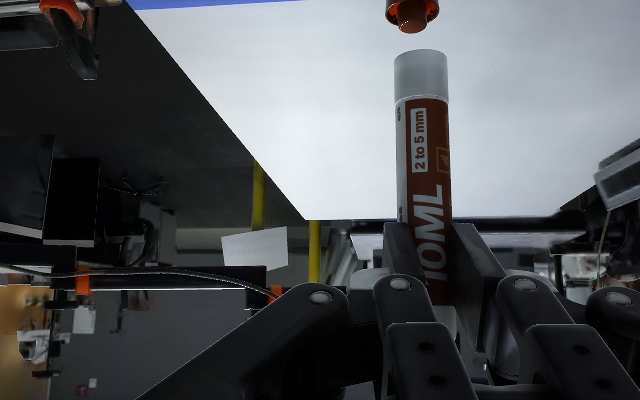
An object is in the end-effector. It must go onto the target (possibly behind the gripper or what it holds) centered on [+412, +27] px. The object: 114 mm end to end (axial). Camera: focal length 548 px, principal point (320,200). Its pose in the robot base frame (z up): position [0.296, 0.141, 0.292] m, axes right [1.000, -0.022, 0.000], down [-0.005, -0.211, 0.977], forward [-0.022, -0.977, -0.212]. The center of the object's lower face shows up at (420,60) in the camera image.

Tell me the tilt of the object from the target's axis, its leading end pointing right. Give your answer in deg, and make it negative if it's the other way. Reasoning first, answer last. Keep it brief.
Leading end at (420,60)
50 mm back along its center line: (424,206)
If it were straight, that would be at (426,205)
The difference has a component of 2.3 px left
At about 3.18 px/mm, that's 2.3 / 3.18 = 0.7 mm
Its back end leans asin(0.7 / 50) = 1° that way, so its leading end points right
=> 1

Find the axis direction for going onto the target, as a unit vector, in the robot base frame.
[0.00, 0.00, -1.00]

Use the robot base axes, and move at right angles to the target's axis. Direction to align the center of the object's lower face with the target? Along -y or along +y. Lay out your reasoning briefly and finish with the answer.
Move right ≈ -2.1 mm, along [0.99, 0.17, 0.00]
Move to the far side ≈ 3.6 mm, along [0.17, -0.99, 0.00]
y: -2.1 × 0.17 + 3.6 × -0.99 = -3.9 mm
=> -y

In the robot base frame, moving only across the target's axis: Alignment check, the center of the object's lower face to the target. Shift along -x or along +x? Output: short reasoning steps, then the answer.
Move right ≈ -2.1 mm, along [0.99, 0.17, 0.00]
Move to the far side ≈ 3.6 mm, along [0.17, -0.99, 0.00]
x: -2.1 × 0.99 + 3.6 × 0.17 = -1.5 mm
=> -x

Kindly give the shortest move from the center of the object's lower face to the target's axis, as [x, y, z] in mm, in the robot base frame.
[-1.5, -3.9, 0.0]

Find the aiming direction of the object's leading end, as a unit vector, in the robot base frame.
[0.01, 0.02, -1.00]

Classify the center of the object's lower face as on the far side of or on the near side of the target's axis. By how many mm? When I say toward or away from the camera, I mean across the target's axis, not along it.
3.6 mm to the near side

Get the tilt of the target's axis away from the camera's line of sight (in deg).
61

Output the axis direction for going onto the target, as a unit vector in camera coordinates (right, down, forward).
[0.00, -0.98, 0.21]

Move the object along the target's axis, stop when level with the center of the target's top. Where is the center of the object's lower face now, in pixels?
(418,21)
